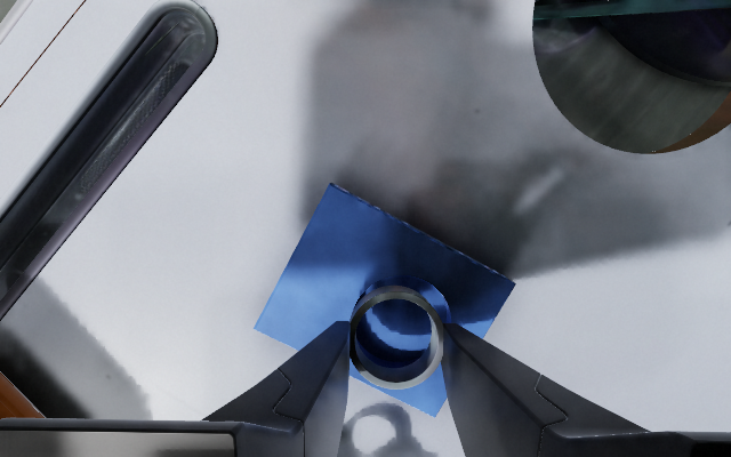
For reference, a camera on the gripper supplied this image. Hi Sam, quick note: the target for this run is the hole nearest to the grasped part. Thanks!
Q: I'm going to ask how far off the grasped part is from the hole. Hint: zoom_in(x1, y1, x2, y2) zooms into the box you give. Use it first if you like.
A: zoom_in(310, 210, 510, 410)
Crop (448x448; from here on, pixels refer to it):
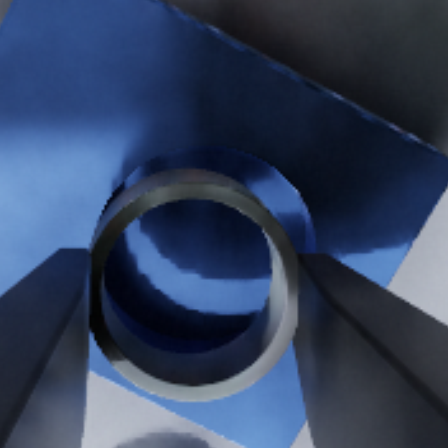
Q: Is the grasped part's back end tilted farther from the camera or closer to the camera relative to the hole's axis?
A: closer
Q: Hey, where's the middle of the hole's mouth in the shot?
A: (204, 255)
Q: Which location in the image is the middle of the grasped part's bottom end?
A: (187, 268)
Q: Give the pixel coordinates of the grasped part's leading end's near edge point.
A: (160, 171)
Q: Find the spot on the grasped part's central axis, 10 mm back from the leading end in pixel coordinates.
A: (193, 291)
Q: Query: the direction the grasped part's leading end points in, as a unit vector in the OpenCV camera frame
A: [0.00, -0.01, 1.00]
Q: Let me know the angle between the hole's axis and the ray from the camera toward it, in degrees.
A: 23
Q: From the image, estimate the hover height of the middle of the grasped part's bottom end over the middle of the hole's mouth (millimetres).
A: 3.0
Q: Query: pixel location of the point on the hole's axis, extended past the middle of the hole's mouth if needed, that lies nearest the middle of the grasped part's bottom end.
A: (207, 264)
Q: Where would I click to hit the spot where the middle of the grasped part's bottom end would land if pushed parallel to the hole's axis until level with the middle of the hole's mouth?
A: (185, 259)
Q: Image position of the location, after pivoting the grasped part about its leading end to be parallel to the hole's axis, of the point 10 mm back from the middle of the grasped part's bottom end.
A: (195, 301)
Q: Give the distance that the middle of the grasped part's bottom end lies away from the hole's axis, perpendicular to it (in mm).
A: 2.8
